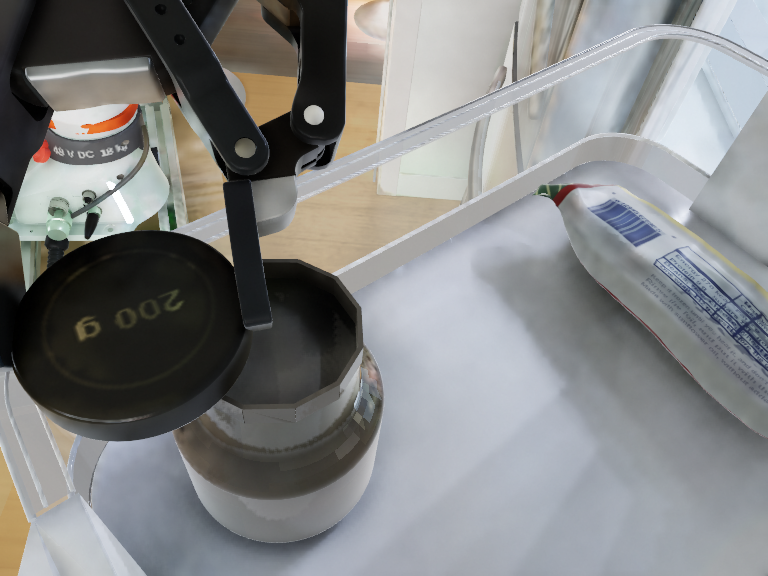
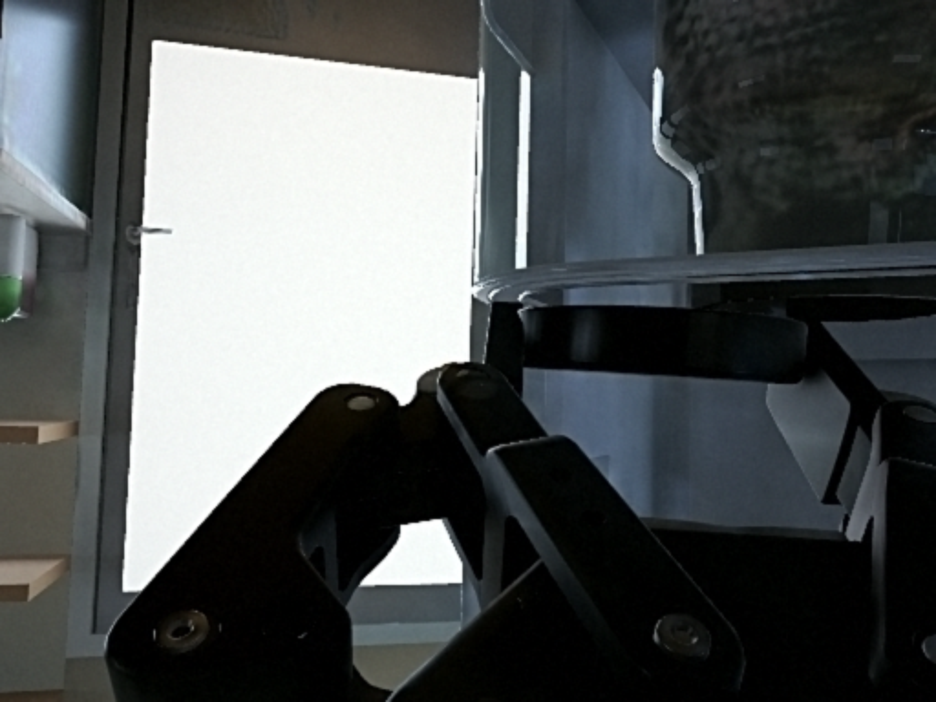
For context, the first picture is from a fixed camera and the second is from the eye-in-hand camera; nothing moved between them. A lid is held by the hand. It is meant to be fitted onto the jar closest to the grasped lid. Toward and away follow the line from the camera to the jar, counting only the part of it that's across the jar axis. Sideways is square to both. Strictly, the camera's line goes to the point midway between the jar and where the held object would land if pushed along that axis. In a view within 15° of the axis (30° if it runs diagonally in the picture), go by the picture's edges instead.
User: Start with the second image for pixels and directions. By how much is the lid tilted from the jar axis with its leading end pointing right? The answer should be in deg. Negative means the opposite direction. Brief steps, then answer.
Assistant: Leading end at (654, 319)
10 mm back along its center line: (652, 366)
If it were straight, that would be at (653, 366)
The difference has a component of 1.5 px left
At about 4.87 px/mm, that's 1.5 / 4.87 = 0.3 mm
Its back end leans asin(0.3 / 10) = 2° that way, so its leading end points right
So: 2
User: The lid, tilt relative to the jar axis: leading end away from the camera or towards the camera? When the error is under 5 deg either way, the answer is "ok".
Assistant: ok
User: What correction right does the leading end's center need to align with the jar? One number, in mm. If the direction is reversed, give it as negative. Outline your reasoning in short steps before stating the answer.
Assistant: Leading end at (654, 319), jar at (820, 312)
Gap along the axis ≈ 2.7 mm
Pushed straight on, it lands at (655, 306)
Its miss has a component of 165.4 px left
Scale that way ≈ 5.04 px/mm
Offset = 165.4 / 5.04 = 32.8 mm
So: 32.8
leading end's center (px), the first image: (142, 338)
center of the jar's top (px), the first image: (272, 327)
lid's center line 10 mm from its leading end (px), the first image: (132, 318)
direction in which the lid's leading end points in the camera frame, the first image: [-0.06, 0.58, 0.81]
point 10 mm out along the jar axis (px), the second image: (819, 359)
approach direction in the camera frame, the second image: [0.04, -1.00, 0.05]
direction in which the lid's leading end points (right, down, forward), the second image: [0.06, -1.00, 0.02]
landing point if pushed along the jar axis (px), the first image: (144, 343)
